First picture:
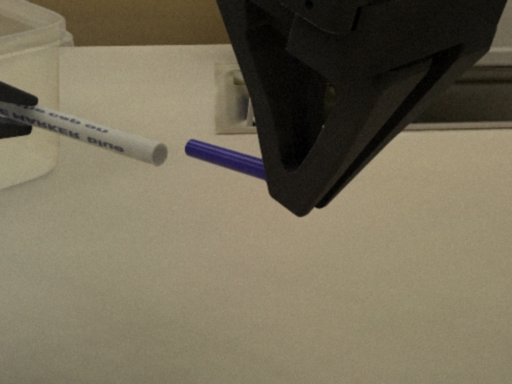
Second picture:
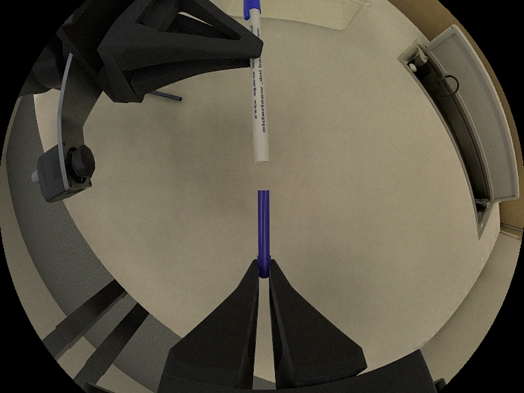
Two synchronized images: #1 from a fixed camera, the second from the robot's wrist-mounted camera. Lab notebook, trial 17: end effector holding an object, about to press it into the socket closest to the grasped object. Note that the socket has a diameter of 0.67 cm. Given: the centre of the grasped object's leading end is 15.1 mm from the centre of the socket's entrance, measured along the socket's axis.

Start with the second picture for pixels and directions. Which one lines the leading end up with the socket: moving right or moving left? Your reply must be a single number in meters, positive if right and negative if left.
-0.0002
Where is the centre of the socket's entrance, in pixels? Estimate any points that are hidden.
(261, 161)
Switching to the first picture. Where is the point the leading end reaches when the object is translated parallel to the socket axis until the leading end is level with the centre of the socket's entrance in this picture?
(159, 137)
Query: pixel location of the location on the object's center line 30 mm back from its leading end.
(257, 167)
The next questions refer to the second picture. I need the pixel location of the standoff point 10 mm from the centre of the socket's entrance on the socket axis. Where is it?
(262, 179)
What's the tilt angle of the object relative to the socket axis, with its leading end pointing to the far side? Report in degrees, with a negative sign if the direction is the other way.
1
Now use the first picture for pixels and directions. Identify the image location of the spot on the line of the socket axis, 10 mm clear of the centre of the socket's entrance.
(180, 161)
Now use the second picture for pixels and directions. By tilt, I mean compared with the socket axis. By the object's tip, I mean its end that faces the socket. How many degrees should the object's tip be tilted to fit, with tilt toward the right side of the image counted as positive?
-2°
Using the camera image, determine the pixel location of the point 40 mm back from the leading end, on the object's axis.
(264, 262)
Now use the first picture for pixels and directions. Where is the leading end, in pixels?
(191, 147)
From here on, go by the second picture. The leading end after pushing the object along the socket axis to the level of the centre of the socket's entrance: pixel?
(262, 160)
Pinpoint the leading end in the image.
(263, 190)
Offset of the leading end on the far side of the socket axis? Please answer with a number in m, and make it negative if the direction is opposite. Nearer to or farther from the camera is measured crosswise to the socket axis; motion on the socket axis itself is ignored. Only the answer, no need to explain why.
-0.0062
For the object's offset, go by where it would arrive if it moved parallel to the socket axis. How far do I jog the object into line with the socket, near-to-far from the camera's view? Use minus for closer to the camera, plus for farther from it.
+6.2 mm
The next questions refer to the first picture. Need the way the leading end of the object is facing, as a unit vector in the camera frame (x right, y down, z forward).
[-0.73, -0.23, 0.64]
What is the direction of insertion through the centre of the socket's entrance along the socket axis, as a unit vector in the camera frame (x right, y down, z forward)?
[-0.76, -0.24, 0.60]
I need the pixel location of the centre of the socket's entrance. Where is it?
(159, 154)
